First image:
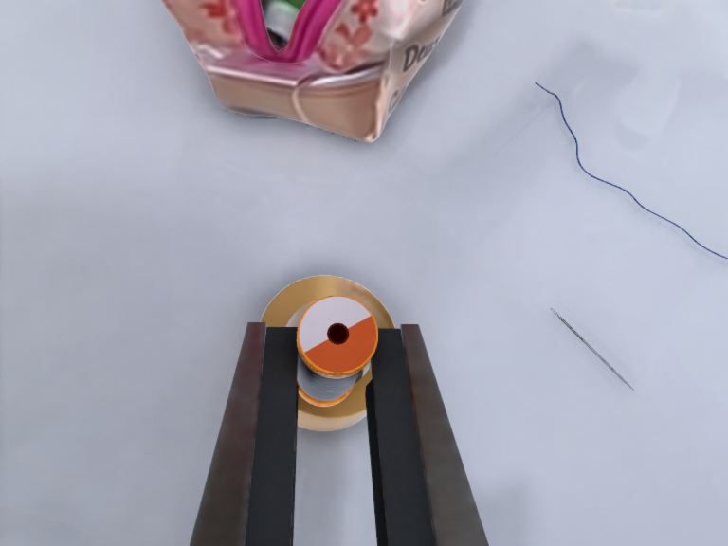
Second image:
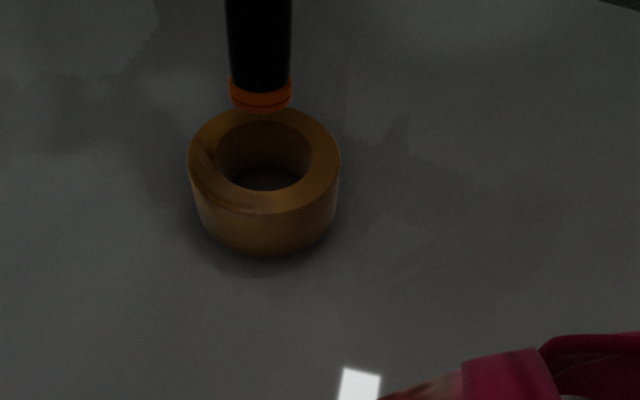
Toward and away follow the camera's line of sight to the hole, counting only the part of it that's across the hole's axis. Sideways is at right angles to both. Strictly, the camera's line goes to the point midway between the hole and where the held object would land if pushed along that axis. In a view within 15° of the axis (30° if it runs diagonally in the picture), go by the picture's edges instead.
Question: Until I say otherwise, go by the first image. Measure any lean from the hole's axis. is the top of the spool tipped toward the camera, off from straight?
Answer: yes

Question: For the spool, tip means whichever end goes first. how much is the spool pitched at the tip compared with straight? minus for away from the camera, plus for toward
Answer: -6°

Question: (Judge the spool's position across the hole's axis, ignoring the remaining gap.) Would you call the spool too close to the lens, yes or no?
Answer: Yes
